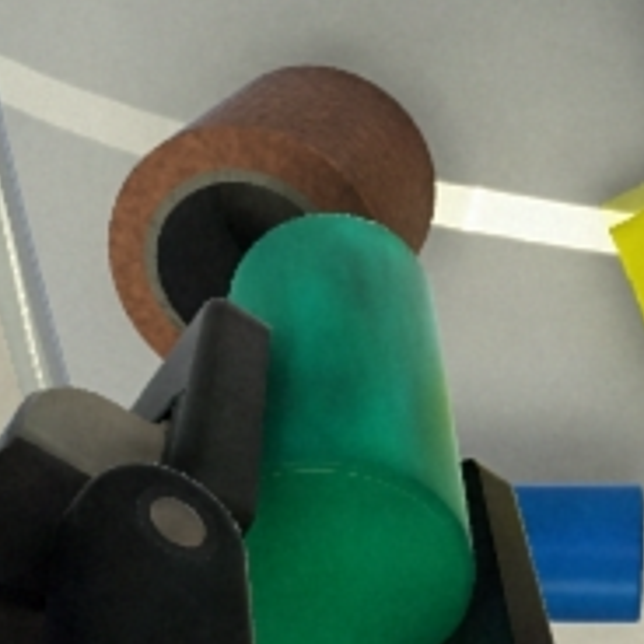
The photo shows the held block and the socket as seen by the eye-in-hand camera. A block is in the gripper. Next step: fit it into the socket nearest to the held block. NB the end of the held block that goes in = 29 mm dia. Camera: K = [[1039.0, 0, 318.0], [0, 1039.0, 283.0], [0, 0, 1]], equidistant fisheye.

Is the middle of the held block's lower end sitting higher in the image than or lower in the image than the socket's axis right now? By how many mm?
Higher, 3.7 mm
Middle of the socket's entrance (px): (243,271)
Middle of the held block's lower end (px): (331,306)
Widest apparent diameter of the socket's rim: 189 px
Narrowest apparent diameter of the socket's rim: 162 px
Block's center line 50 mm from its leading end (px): (329,520)
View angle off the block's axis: 25°
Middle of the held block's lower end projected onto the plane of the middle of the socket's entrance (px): (357,262)
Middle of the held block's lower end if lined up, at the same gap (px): (207,314)
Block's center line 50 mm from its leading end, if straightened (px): (209,511)
